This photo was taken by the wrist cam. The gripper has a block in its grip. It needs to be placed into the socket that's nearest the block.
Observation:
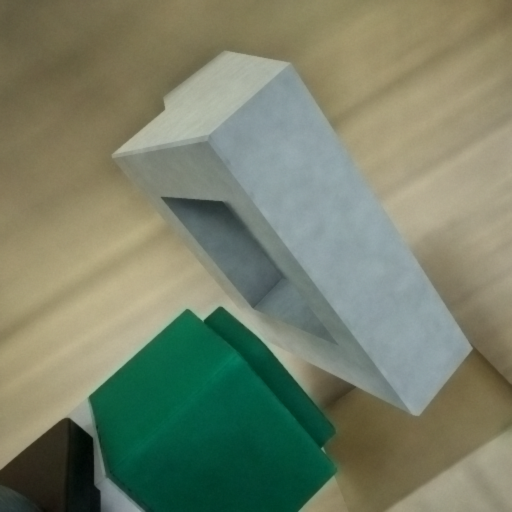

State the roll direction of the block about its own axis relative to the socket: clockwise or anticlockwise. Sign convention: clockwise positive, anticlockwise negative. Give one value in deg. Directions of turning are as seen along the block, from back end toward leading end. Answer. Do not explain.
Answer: -2
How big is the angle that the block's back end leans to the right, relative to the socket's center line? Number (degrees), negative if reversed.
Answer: -4
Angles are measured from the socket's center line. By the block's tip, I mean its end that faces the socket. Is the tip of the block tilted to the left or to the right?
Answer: The tip is tilted to the right.
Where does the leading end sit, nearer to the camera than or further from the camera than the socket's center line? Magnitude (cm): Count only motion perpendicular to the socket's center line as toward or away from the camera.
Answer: 0.3 cm further
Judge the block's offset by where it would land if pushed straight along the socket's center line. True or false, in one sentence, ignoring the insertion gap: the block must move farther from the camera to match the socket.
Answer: False, it must not move farther from the camera.
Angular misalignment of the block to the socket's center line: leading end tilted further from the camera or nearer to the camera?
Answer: Nearer
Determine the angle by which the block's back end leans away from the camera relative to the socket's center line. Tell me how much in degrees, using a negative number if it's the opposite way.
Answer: 6
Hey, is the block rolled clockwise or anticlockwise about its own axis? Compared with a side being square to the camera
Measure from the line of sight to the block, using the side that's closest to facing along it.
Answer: Clockwise
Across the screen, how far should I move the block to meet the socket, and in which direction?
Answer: 19 mm to the left
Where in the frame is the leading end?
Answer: [275, 365]
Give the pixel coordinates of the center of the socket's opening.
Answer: [243, 265]
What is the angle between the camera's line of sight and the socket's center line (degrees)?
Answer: 76
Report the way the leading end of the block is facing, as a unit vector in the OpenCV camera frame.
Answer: [0.74, -0.65, 0.16]
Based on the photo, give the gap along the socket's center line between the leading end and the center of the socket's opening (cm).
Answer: 0.9
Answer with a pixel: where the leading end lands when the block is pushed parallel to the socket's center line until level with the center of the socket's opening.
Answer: [306, 332]
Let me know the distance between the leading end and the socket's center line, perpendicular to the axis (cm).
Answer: 1.9
